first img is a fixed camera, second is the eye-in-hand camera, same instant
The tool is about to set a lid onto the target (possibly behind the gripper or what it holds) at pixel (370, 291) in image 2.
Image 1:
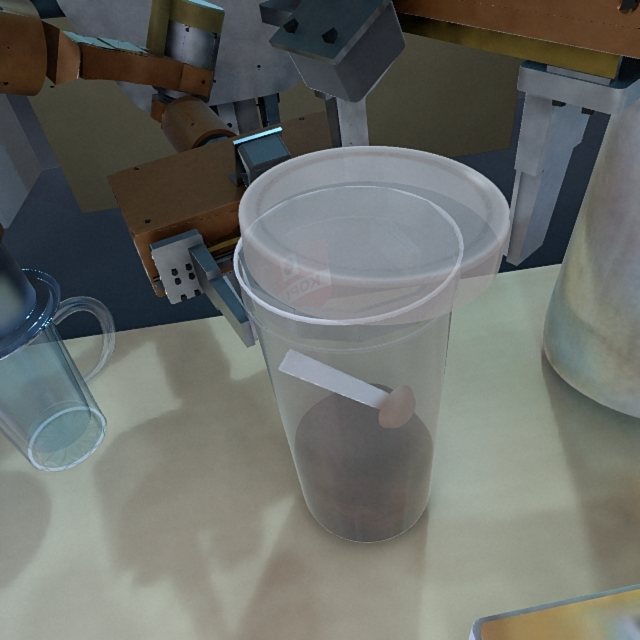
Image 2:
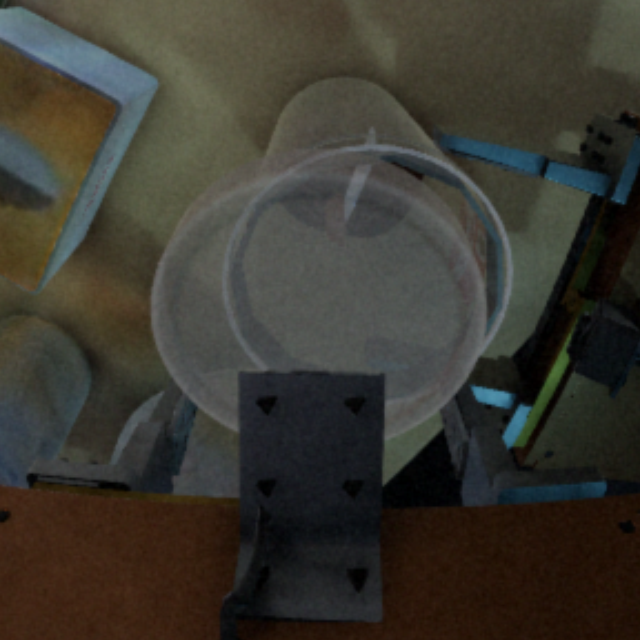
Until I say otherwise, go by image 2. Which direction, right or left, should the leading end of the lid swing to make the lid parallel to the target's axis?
left

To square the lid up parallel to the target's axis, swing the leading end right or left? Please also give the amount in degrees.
left, 2.3°

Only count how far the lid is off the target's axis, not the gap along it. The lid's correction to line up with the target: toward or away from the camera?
Away

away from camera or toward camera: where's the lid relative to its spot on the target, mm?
toward camera, 3.1 mm

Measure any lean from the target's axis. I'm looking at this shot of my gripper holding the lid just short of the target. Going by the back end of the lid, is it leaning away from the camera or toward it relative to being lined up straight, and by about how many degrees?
Away from the camera, 4.4°

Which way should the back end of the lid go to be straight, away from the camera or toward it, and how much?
Toward the camera, 4.4 degrees.
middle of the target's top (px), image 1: [345, 240]
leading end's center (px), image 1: [370, 240]
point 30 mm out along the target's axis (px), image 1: [339, 174]
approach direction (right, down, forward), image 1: [0.10, 0.73, 0.68]
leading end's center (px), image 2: [319, 300]
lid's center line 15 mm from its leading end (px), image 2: [317, 328]
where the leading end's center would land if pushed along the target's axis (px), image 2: [319, 288]
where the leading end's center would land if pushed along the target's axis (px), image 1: [371, 257]

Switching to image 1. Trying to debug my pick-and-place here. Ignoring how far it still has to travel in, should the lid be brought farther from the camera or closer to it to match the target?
Farther

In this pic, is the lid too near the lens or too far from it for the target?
Too near
